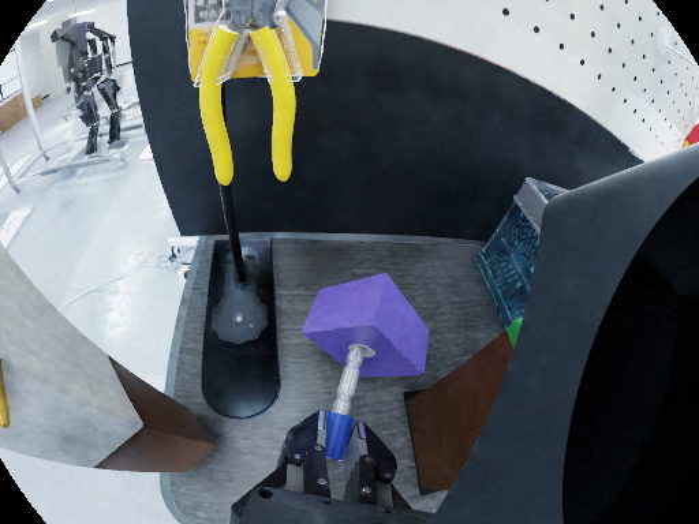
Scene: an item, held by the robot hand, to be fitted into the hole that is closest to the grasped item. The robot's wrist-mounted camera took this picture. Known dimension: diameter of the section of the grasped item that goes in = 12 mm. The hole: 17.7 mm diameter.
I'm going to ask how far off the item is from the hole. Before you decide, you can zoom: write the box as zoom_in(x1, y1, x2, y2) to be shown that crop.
zoom_in(290, 280, 430, 420)
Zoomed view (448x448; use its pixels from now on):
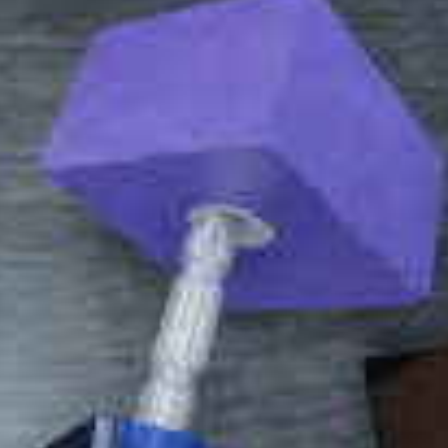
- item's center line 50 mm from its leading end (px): (164, 415)
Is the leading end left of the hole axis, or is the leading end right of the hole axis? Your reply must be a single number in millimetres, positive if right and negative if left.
-4
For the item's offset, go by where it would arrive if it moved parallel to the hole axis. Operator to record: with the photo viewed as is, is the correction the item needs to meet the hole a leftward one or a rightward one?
Rightward
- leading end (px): (217, 217)
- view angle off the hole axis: 66°
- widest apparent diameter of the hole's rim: 72 px
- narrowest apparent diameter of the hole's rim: 29 px
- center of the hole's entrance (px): (230, 227)
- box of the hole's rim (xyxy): [196, 209, 265, 243]
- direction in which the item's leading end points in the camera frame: [0.24, -0.76, 0.60]
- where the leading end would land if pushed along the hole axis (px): (217, 214)
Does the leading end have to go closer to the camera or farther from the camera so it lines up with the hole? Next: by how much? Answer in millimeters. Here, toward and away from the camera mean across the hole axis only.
Hard to tell from this view: probably between 3 mm closer and 9 mm farther. A closer look or another angle would help.
